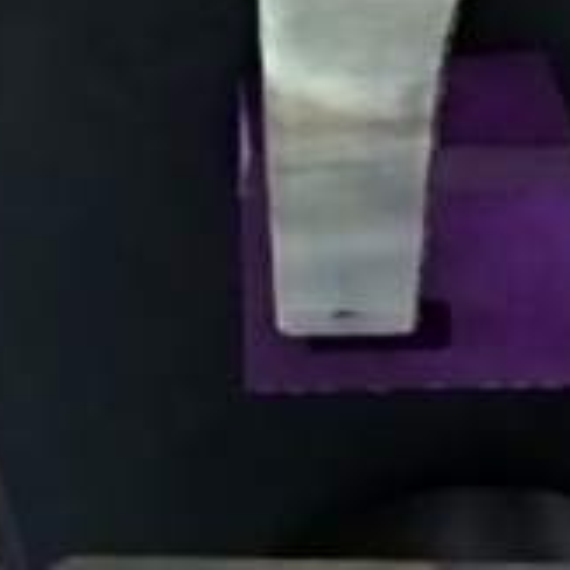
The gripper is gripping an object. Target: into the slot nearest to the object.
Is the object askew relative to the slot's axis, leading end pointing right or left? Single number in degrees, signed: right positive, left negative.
-1
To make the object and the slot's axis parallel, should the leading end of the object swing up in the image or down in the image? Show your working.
Leading end at (345, 315)
50 mm back along its center line: (351, 250)
If it were straight, that would be at (350, 401)
The difference has a component of 144.1 px up in the image
At about 7.22 px/mm, that's 144.1 / 7.22 = 20.0 mm
Its back end leans asin(20.0 / 50) = 24° that way, so its leading end points down in the image
So: Up
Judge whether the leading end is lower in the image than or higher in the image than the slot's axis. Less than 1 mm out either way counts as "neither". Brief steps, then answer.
Leading end at (345, 315), slot at (378, 326)
Gap along the axis ≈ 3.3 mm
Pushed straight in, it lands at (345, 311)
Its miss has a component of 14.8 px up in the image
Scale that way ≈ 6.19 px/mm
Offset = 14.8 / 6.19 = 2.4 mm
So: Higher
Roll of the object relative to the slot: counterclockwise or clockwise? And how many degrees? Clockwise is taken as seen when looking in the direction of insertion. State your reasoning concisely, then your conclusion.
Across its leading end, its midline runs from (278, 316) to (413, 315)
Matched to the slot, that would run from (278, 317) to (413, 314)
So it's rolled about 1° clockwise
So: 1° clockwise
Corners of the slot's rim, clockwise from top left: (303, 302), (451, 300), (454, 349), (305, 352)
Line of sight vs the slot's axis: 14°
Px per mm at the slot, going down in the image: 6.2
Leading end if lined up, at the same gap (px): (379, 331)
